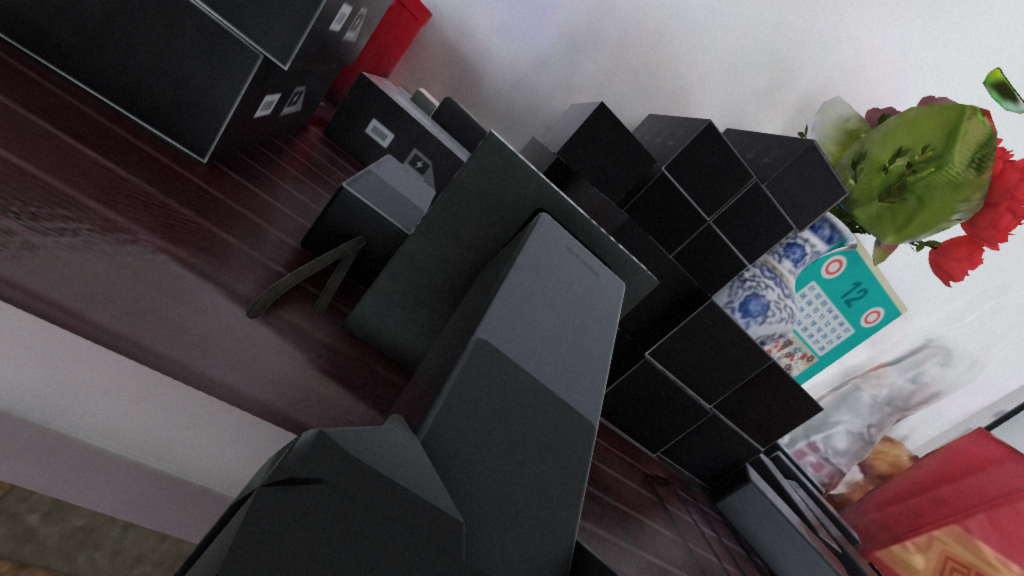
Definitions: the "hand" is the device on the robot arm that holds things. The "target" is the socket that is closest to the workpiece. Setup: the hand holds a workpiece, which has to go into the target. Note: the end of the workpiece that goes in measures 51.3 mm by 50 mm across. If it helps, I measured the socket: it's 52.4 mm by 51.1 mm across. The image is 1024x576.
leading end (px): (551,274)
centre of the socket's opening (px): (543,274)
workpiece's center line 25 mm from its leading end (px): (536,309)
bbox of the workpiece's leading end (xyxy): [484, 208, 627, 326]
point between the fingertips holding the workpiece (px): (456,478)
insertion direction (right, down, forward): [-0.04, -0.42, 0.90]
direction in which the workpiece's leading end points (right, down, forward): [0.33, -0.63, 0.70]
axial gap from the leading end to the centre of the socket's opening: 14.8 mm
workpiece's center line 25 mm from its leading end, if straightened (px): (559,298)
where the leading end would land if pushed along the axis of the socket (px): (547,263)
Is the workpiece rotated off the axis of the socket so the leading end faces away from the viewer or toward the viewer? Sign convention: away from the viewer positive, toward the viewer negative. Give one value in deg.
-8.5
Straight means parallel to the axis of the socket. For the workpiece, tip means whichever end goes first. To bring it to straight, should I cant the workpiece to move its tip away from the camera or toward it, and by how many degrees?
Tip away from the camera, 8.5°
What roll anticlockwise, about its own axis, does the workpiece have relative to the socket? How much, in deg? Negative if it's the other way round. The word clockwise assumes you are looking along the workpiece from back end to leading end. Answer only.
1.1
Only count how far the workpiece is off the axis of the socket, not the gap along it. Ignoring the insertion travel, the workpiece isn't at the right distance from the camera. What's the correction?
Move it farther from the camera.
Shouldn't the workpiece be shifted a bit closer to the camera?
No
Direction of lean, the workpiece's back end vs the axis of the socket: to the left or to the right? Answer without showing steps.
left
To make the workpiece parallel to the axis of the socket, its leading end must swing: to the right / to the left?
left
